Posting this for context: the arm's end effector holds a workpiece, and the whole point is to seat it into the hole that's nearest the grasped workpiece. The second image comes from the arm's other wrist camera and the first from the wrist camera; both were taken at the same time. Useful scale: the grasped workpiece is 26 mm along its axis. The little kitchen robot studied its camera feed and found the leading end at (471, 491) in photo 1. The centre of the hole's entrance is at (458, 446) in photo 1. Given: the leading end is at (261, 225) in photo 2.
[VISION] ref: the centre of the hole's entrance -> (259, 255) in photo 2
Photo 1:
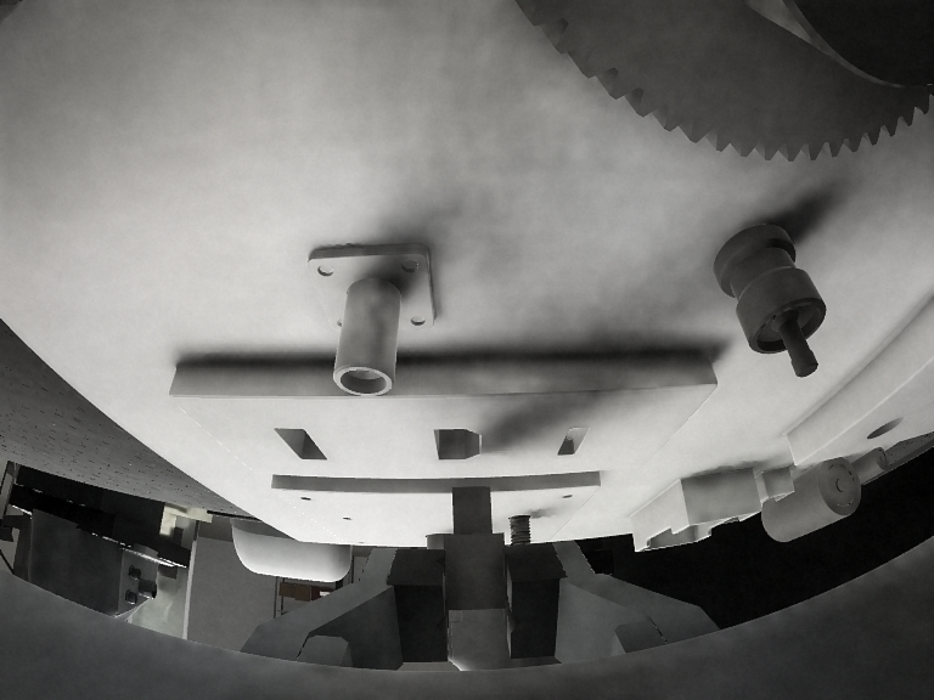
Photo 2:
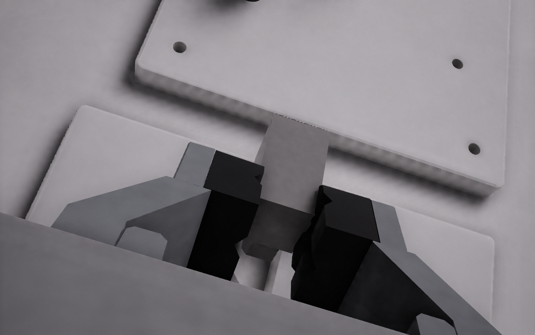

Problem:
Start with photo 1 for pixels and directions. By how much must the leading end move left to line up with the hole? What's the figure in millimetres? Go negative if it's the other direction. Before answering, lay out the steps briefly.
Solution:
Leading end at (471, 491), hole at (458, 446)
Gap along the axis ≈ 9.9 mm
Pushed straight in, it lands at (469, 451)
Its miss has a component of 11.6 px right
Scale that way ≈ 4.3 px/mm
Offset = 11.6 / 4.3 = 2.7 mm
Answer: 2.7
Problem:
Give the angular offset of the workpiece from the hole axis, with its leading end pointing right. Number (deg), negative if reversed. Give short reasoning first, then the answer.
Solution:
Leading end at (471, 491)
20 mm back along its center line: (474, 577)
If it were straight, that would be at (473, 577)
The difference has a component of 0.8 px right
At about 4.61 px/mm, that's 0.8 / 4.61 = 0.2 mm
Its back end leans asin(0.2 / 20) = 1° that way, so its leading end points left
Answer: -1
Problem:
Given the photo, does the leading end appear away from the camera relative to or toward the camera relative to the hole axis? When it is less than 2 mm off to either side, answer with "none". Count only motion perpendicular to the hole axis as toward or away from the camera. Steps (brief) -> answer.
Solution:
Photo 1: leading end at (471, 491), hole at (458, 446)
Photo 2: leading end at (261, 225), hole at (259, 255)
Let g be the gap along the axis, d the offset away from photo 1's camera, and s the offset to the right in photo 1
s ≈ 2.7 mm
In photo 1 it looks 10.4 mm out along the axis: 0.93 g + 0.37 d - 0.01 s = 10.4
In photo 2 it looks 5.5 mm out along the axis: 0.36 g + 0.87 d - 0.35 s = 5.5
Solving: g = 9.9 mm, d = 3.3 mm
Answer: Away
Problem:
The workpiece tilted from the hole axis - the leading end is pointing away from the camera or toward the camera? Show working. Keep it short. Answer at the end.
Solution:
If it were straight, the workpiece would be seen about 74° from end-on
It's seen about 83° from end-on
Its back end leans 83 - 74 = 9° away from the camera, so its leading end points toward the camera
Answer: Toward
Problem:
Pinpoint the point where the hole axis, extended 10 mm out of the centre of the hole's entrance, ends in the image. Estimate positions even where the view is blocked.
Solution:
(458, 487)
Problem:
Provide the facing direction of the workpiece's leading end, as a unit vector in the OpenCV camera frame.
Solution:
[-0.03, -0.91, 0.42]
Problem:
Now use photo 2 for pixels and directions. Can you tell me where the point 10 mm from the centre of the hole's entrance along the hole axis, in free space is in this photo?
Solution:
(269, 242)
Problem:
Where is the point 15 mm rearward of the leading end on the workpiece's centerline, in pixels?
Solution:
(279, 191)
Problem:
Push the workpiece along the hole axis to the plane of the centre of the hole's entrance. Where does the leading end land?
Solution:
(252, 239)
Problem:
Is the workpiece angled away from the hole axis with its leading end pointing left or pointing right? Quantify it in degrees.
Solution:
2 deg left
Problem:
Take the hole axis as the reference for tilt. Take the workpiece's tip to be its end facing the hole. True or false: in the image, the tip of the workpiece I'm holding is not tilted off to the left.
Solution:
False
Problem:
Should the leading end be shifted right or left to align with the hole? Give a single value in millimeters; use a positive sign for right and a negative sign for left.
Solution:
1.8
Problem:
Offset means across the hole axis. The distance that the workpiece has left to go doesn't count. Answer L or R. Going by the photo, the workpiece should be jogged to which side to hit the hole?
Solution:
R
